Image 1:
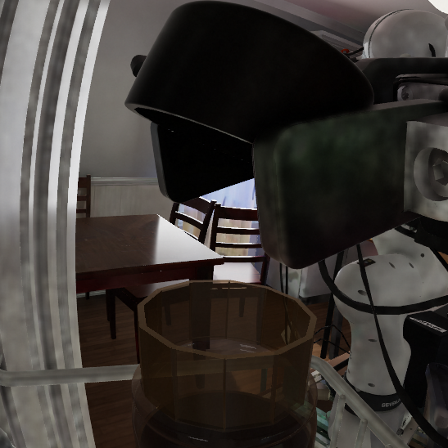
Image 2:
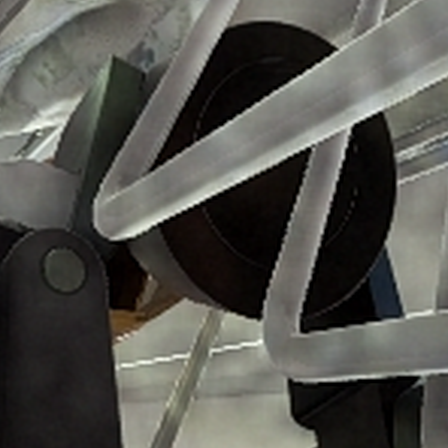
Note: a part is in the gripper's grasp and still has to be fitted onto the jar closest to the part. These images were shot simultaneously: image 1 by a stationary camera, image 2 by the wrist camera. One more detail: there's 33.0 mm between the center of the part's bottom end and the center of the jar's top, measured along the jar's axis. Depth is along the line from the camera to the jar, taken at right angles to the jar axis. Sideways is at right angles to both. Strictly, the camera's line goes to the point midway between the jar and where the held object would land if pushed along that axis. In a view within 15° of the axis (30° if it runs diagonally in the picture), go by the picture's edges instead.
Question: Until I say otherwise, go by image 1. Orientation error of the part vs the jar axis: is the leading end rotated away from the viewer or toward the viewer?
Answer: Toward
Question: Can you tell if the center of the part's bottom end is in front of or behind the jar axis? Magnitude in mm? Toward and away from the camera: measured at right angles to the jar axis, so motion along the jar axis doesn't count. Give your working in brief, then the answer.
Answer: Image 1: leading end at [229, 147], jar at [227, 311]
Image 2: leading end at [226, 165], jar at [129, 217]
Let g be the gap along the axis, d the offset away from image 1's camera, and s the offset to the right in image 1
s ≈ -3.3 mm
In image 1 it looks 30.6 mm out along the axis: 0.91 g + 0.41 d + 0.01 s = 30.6
In image 2 it looks 0.6 mm across the axis (down is positive): 0.97 d + 0.23 s = 0.6
Solving: g = 33.0 mm, d = 1.4 mm
Final answer: 1.4 mm behind
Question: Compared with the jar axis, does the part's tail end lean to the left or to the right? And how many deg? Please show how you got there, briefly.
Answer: Leading end at [229, 147]
10 mm back along its center line: [251, 100]
If it were straight, that would be at [239, 95]
The difference has a component of 12.6 px to the right
At about 5.15 px/mm, that's 12.6 / 5.15 = 2.4 mm
Its tail end leans asin(2.4 / 10) = 14° that way, so its leading end points to the left
Final answer: 14° right
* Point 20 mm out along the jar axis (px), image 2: [175, 191]
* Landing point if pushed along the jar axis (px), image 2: [143, 212]
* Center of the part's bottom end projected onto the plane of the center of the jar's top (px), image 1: [212, 307]
